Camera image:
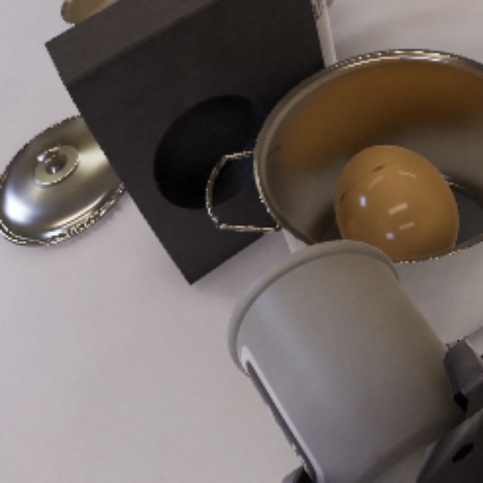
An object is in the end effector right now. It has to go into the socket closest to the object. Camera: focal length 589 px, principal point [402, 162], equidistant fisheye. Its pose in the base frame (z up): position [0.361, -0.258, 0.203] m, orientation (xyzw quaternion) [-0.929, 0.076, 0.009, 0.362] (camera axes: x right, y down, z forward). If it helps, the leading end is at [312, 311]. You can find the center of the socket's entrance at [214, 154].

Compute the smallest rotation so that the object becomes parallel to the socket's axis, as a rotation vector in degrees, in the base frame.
[7, 5, 8]
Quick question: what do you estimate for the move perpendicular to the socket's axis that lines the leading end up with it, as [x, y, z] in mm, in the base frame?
[9.9, 6.4, -18.5]
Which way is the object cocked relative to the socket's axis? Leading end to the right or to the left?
right
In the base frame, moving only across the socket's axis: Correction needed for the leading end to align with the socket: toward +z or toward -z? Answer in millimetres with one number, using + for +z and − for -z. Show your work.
Move to the right ≈ 8.1 mm, along [0.83, 0.53, 0.19]
Move away from the viewer ≈ 20.4 mm, along [0.16, 0.10, -0.98]
z: 8.1 × 0.19 + 20.4 × -0.98 = -18.5 mm
Final answer: -18.5
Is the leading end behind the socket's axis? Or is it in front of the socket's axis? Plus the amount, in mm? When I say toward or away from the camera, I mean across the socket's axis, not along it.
20.4 mm in front
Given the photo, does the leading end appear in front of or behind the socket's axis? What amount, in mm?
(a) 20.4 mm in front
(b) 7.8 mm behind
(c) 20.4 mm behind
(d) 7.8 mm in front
a
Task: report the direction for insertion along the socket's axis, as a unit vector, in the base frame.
[-0.54, 0.84, 0.00]
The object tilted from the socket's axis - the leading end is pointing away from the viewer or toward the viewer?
away
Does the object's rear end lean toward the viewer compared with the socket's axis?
yes
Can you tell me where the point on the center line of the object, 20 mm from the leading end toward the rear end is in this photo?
[349, 368]
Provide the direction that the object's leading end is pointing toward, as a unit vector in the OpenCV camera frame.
[-0.52, -0.49, 0.70]
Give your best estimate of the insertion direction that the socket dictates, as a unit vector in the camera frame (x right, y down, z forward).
[-0.65, -0.53, 0.55]
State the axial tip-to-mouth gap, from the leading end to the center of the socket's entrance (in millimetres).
86.7
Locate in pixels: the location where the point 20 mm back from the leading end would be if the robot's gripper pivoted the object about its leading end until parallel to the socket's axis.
[362, 367]
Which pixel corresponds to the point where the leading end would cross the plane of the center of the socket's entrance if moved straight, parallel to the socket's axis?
[170, 135]
